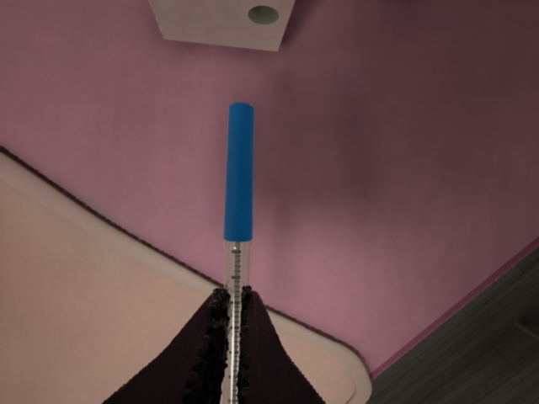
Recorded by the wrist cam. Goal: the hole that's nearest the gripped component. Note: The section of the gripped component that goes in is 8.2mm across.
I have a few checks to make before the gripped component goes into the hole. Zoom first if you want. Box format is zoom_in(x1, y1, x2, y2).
zoom_in(120, 0, 370, 250)
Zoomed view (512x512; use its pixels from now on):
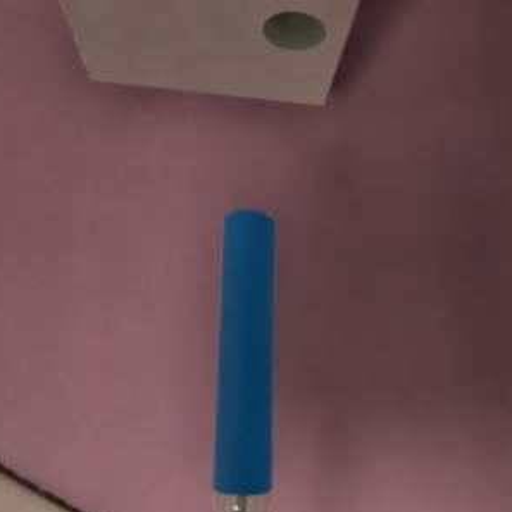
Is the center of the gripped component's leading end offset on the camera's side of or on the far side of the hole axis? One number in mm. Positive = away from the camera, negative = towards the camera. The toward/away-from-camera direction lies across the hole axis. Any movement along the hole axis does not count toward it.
-0.4
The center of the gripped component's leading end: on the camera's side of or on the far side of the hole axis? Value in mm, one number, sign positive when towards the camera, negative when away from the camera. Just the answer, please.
0.4
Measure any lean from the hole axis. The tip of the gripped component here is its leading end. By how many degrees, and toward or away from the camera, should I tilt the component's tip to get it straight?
4 degrees, away from the camera.
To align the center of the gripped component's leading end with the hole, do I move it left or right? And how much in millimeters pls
right, 5.6 mm
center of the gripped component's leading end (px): (249, 215)
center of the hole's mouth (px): (294, 32)
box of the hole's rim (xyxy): [262, 11, 326, 50]
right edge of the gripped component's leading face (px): (276, 216)
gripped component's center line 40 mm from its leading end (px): (242, 483)
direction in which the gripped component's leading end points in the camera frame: [0.03, -1.00, -0.07]
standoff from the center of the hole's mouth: 27.6 mm
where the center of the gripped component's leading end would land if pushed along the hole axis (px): (256, 27)
